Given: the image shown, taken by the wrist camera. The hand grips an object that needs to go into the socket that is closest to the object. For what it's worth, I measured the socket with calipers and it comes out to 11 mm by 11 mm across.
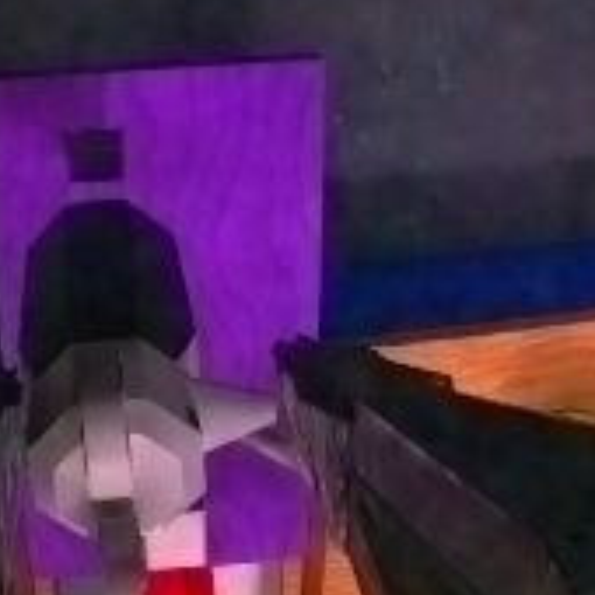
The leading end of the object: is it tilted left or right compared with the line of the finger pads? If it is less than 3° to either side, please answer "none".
none

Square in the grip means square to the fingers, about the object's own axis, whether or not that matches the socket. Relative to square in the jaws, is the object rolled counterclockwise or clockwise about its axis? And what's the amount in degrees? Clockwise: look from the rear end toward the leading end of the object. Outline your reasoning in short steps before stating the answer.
Across its leading end, its midline runs from (79, 217) to (120, 213)
Square in the fingers, that would run from (79, 217) to (120, 214)
So it's rolled about 1° counterclockwise
So: 1° counterclockwise

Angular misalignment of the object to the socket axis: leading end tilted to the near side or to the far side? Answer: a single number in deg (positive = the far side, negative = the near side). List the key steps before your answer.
If it were straight, the object would be seen about 24° from end-on
It's seen about 23° from end-on
Its rear end leans 24 - 23 = 1° to the near side, so its leading end points to the far side
So: 1

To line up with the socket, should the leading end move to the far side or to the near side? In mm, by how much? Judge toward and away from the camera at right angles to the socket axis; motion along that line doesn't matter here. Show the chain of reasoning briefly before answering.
Leading end at (99, 215), socket at (96, 156)
Gap along the axis ≈ 16.5 mm
Pushed straight in, it lands at (97, 183)
Its miss has a component of 27.8 px to the far side
Scale that way ≈ 4.43 px/mm
Offset = 27.8 / 4.43 = 6.3 mm
So: 6.3 mm to the near side

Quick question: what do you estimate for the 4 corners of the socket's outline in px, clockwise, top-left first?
(66, 131), (122, 127), (125, 180), (70, 183)

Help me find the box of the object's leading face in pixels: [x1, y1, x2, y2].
[76, 194, 121, 236]

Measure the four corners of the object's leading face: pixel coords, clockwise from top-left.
(76, 198), (118, 194), (121, 232), (81, 236)

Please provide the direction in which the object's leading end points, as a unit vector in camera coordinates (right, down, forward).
[-0.05, -0.34, 0.94]

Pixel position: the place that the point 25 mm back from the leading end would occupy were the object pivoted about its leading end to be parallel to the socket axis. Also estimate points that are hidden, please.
(103, 273)
